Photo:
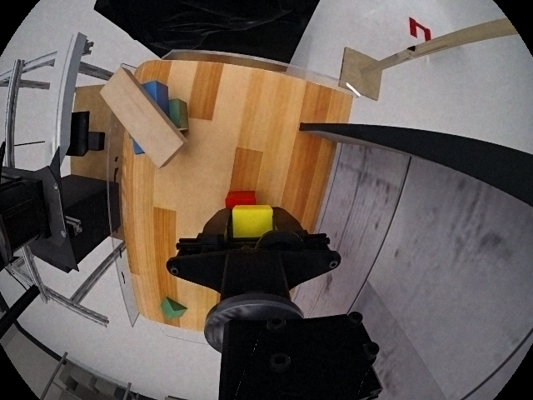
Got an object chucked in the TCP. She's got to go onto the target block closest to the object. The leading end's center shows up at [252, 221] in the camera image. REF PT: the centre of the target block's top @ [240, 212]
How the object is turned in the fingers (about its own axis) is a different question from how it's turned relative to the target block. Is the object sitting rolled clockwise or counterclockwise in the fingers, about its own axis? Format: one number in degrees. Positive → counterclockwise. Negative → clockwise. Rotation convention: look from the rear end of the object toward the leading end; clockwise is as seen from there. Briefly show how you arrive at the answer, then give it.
Across its leading end, its midline runs from [235, 221] to [269, 221]
Square in the fingers, that would run from [235, 222] to [269, 221]
So it's rolled about 2° clockwise
Answer: -2
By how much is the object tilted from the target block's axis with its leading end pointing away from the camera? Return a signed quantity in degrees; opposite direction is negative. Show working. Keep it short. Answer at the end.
Leading end at [252, 221]
20 mm back along its center line: [252, 226]
If it were straight, that would be at [252, 232]
The difference has a component of 5.6 px toward the camera
At about 1.15 px/mm, that's 5.6 / 1.15 = 4.9 mm
Its rear end leans asin(4.9 / 20) = 14° that way, so its leading end points away from the camera
Answer: 14
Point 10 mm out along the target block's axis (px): [240, 216]
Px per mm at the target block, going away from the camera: 0.9
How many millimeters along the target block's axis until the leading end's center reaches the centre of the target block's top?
Hard to tell at this size: about 12 to 33 mm. A closer look would help.
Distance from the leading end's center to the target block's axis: 11.1 mm
